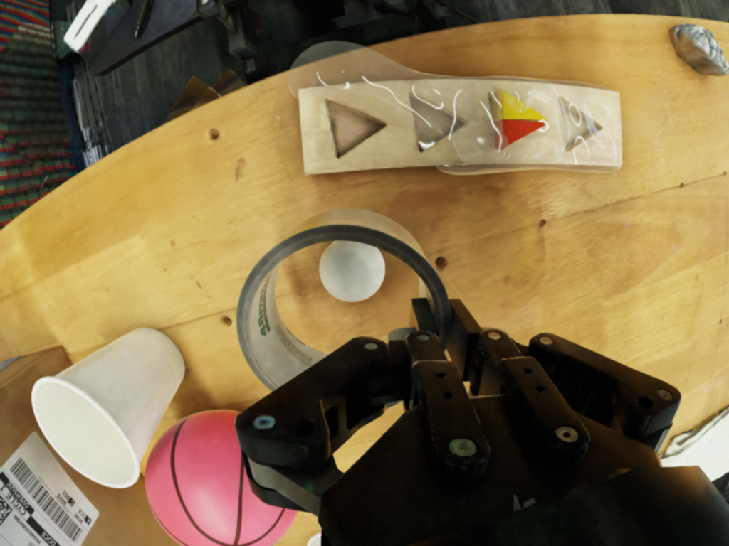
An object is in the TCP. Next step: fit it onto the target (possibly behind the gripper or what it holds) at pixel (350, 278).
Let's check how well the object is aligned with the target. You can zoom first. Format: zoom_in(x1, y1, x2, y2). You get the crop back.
zoom_in(220, 210, 460, 450)
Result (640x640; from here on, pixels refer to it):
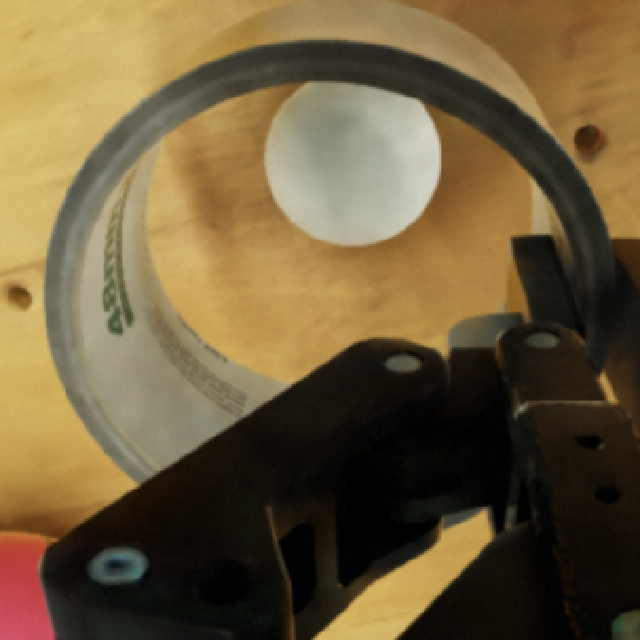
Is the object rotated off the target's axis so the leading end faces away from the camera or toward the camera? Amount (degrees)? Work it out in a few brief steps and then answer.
Leading end at (334, 217)
30 mm back along its center line: (324, 276)
If it were straight, that would be at (324, 276)
The difference has a component of 0.3 px away from the camera
At about 5.31 px/mm, that's 0.3 / 5.31 = 0.1 mm
Its back end leans asin(0.1 / 30) = 0° that way
Answer: 0°
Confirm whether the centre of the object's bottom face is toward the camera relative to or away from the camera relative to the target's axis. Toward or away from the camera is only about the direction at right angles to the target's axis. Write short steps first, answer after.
Leading end at (334, 217), target at (348, 184)
Gap along the axis ≈ 9.5 mm
Pushed straight on, it lands at (337, 202)
Its miss has a component of 19.9 px away from the camera
Scale that way ≈ 4.53 px/mm
Offset = 19.9 / 4.53 = 4.4 mm
Answer: Away
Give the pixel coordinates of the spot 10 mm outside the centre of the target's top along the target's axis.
(346, 199)
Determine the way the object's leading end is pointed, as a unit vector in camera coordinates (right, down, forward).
[0.01, -0.29, 0.96]
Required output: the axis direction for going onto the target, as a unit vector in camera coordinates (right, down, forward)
[0.01, -0.29, 0.96]
